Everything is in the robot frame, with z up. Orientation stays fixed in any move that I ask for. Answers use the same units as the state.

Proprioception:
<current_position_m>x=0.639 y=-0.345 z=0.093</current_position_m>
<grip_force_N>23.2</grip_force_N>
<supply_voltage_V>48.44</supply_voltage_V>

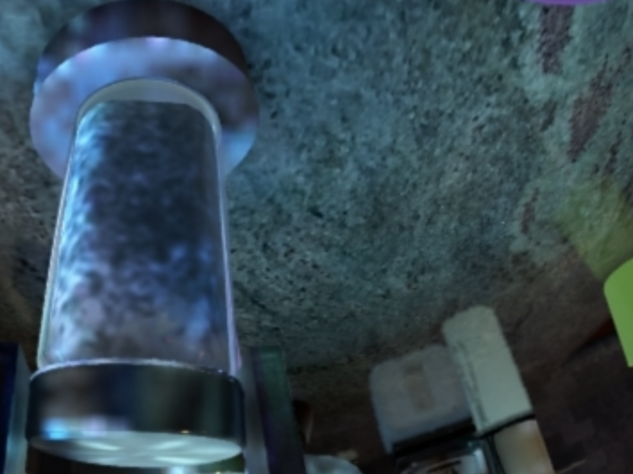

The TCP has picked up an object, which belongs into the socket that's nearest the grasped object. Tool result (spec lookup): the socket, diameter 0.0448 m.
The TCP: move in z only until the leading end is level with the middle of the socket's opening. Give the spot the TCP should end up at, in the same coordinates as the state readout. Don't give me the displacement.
x=0.639 y=-0.345 z=0.089
